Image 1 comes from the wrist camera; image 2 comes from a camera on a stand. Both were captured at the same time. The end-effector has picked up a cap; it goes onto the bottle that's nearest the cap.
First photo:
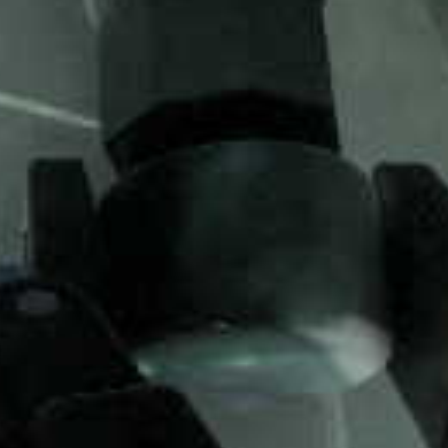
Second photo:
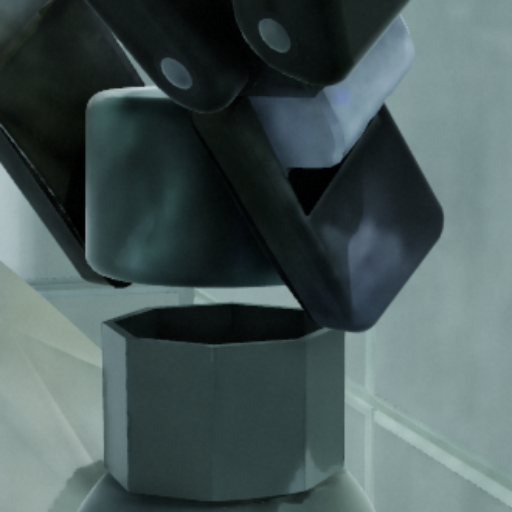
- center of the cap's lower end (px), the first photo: [229, 200]
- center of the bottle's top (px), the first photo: [223, 150]
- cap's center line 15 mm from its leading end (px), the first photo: [238, 308]
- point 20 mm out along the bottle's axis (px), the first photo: [235, 291]
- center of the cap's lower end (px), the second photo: [226, 270]
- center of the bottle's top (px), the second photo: [222, 322]
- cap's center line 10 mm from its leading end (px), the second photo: [226, 194]
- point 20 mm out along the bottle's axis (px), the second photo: [221, 168]
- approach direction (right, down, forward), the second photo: [-0.01, 0.98, 0.18]
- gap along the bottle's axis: 0.66 cm
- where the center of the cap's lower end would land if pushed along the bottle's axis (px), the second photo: [226, 320]
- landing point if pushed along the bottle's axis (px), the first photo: [226, 156]
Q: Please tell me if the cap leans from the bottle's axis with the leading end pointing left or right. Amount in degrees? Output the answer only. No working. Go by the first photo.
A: 0 degrees
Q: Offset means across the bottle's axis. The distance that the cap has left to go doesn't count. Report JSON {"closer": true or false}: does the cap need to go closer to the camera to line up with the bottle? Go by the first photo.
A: {"closer": true}
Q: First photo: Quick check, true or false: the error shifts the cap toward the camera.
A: False
